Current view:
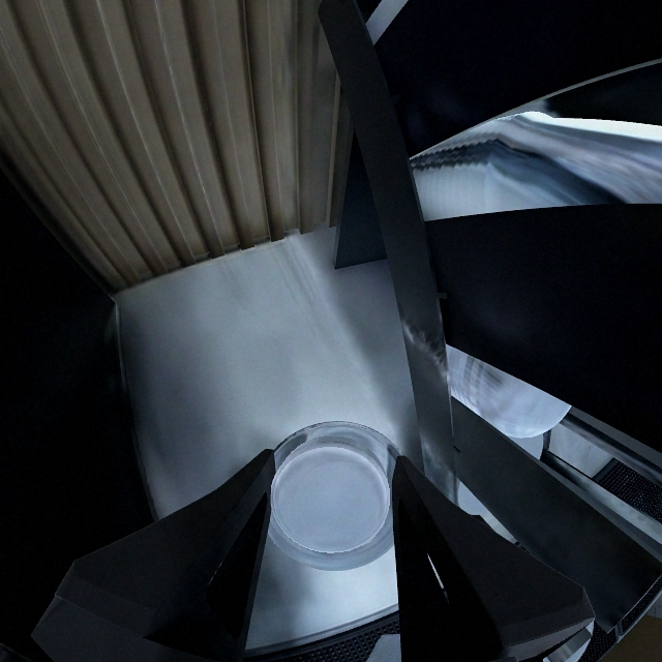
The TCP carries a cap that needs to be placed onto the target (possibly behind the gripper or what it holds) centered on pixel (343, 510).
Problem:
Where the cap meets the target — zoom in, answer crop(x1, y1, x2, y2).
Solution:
crop(180, 360, 400, 580)
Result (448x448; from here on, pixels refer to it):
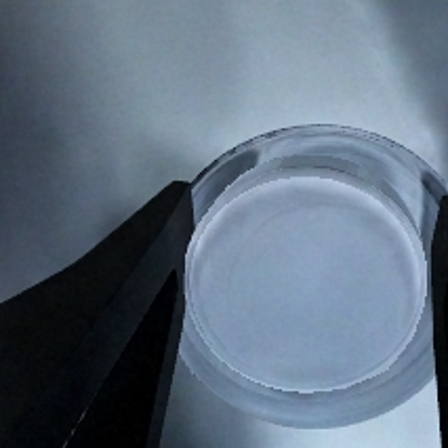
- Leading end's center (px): (310, 261)
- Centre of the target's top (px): (332, 306)
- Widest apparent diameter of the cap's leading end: 227 px
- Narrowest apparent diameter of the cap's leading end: 211 px
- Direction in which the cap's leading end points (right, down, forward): [0.00, 0.27, 0.96]
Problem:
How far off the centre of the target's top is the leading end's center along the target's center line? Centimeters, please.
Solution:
Can't tell exactly from nearly end-on: roughly 0.00 to 1.30 cm. A look from the side would settle it.
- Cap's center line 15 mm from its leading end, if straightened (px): (316, 268)
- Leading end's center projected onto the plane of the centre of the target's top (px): (306, 258)
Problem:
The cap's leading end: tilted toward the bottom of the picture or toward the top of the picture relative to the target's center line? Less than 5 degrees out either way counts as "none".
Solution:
Up
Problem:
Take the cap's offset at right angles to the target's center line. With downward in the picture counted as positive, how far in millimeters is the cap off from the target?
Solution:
-10.2 mm
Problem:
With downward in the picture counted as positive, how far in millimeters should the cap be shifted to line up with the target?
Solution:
+10.2 mm
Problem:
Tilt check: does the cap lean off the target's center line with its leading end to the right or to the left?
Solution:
Right
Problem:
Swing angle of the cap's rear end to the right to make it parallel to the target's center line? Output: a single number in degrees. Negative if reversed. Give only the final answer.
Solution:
+3
